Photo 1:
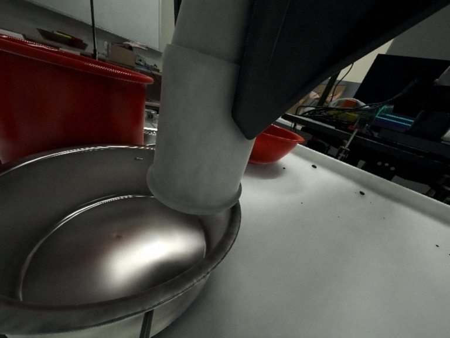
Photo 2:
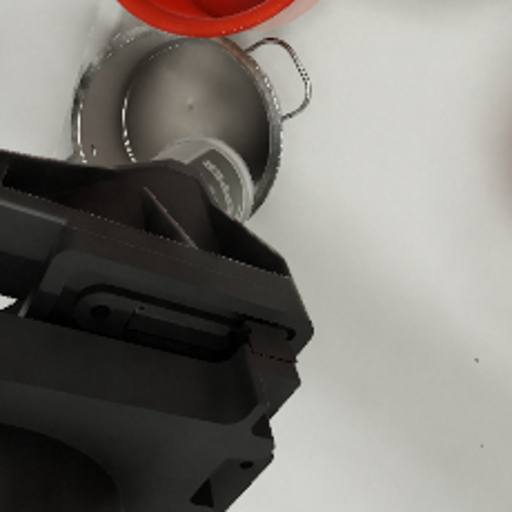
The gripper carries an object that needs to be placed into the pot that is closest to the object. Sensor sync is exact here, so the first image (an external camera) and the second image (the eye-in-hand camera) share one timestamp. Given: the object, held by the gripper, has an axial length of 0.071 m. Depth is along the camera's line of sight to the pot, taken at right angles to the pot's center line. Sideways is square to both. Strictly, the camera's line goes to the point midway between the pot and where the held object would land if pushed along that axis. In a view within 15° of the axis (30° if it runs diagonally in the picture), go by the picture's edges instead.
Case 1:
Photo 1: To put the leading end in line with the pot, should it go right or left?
Left
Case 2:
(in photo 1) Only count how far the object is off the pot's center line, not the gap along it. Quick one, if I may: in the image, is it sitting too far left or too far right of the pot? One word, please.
right
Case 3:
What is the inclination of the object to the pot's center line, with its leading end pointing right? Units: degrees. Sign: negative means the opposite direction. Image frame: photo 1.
1
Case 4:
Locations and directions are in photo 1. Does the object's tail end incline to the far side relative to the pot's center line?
No
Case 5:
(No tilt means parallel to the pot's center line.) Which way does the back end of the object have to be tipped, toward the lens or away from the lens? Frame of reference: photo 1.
Away from the lens
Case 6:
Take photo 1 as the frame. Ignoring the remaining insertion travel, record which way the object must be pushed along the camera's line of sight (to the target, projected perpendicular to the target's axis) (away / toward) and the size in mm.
Toward, 2.1 mm
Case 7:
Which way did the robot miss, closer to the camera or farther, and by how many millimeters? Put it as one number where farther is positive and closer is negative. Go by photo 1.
+2.1 mm
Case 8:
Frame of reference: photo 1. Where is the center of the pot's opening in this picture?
(138, 185)
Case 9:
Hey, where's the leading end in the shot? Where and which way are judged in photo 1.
(197, 180)
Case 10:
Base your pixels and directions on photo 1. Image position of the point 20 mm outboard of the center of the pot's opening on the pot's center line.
(140, 144)
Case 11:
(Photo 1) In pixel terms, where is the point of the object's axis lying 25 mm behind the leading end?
(207, 134)
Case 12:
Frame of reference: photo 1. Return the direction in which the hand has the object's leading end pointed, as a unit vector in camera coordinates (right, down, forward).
[-0.27, 0.82, 0.50]
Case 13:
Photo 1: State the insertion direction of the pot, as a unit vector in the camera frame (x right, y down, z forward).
[-0.27, 0.87, 0.42]
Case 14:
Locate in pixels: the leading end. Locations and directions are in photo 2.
(201, 187)
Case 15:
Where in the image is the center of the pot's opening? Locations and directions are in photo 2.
(168, 136)
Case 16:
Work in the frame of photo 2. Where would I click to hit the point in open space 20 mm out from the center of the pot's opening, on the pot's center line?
(149, 144)
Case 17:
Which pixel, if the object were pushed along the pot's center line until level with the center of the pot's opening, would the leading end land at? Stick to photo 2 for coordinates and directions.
(205, 184)
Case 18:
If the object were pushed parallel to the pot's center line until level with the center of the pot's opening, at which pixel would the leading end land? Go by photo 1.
(195, 188)
